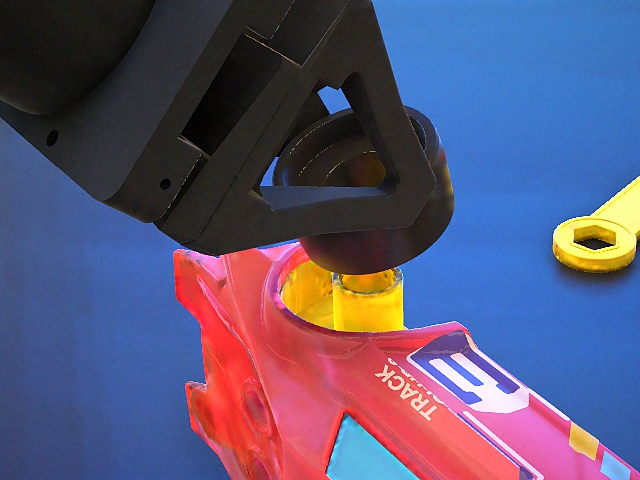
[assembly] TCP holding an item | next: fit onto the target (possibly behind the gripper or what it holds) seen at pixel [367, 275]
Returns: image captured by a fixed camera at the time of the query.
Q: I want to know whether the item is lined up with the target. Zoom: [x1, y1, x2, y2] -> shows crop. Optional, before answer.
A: [260, 130, 490, 360]
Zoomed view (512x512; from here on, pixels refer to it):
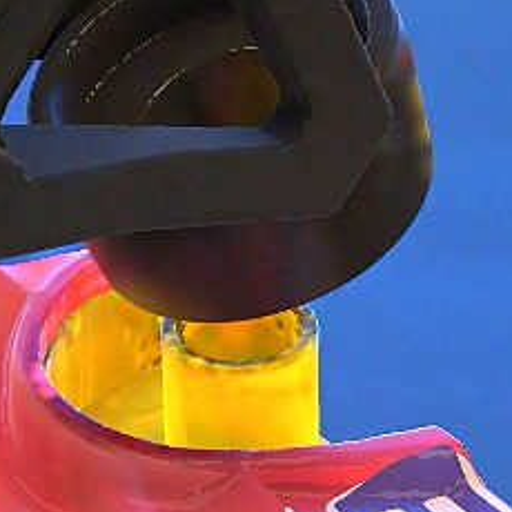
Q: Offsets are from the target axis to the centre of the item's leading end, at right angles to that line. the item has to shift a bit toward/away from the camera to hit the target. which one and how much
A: toward, 1.5 mm
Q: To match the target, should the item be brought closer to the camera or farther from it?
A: Closer
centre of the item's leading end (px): (262, 198)
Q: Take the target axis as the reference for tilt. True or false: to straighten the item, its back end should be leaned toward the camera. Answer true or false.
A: false
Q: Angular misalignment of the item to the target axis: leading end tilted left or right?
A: right
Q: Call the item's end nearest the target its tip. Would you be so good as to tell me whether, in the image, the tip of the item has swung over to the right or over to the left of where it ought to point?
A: It has swung 16° over to the right.
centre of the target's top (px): (239, 324)
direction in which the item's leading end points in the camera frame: [0.31, 0.72, 0.62]
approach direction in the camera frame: [0.03, 0.85, 0.53]
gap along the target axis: 17.7 mm
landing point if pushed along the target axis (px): (264, 317)
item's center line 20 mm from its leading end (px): (214, 78)
